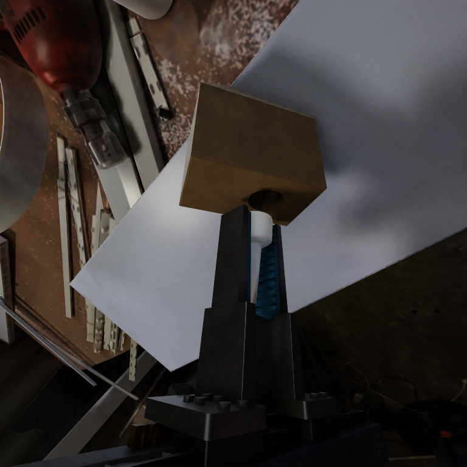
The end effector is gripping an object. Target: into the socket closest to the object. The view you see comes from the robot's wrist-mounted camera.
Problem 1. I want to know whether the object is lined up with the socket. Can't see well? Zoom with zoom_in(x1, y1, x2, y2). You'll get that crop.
zoom_in(180, 150, 350, 320)
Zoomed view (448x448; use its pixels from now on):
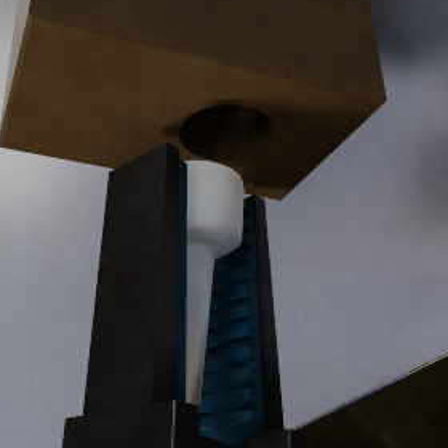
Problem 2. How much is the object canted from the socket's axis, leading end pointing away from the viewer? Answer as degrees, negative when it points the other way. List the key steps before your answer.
Leading end at (197, 182)
30 mm back along its center line: (191, 319)
If it were straight, that would be at (200, 317)
The difference has a component of 2.3 px away from the viewer
At about 1.73 px/mm, that's 2.3 / 1.73 = 1.3 mm
Its tail end leans asin(1.3 / 30) = 2° that way, so its leading end points toward the viewer
=> -2
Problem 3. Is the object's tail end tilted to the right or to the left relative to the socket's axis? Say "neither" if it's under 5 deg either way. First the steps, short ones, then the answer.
Leading end at (197, 182)
30 mm back along its center line: (191, 319)
If it were straight, that would be at (200, 317)
The difference has a component of 9.4 px to the left
At about 5.2 px/mm, that's 9.4 / 5.2 = 1.8 mm
Its tail end leans asin(1.8 / 30) = 3° that way, so its leading end points to the right
=> neither
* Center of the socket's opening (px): (226, 134)
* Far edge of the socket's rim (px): (226, 160)
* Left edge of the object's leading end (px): (152, 181)
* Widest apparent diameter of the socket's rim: 96 px
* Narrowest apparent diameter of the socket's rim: 55 px
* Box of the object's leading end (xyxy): [152, 159, 243, 202]
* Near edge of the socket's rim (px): (226, 104)
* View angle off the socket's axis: 55 deg
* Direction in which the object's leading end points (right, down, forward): [0.08, -0.91, 0.41]
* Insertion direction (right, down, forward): [0.02, -0.89, 0.46]
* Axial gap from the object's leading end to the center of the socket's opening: 11.9 mm
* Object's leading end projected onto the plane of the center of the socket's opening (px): (196, 136)
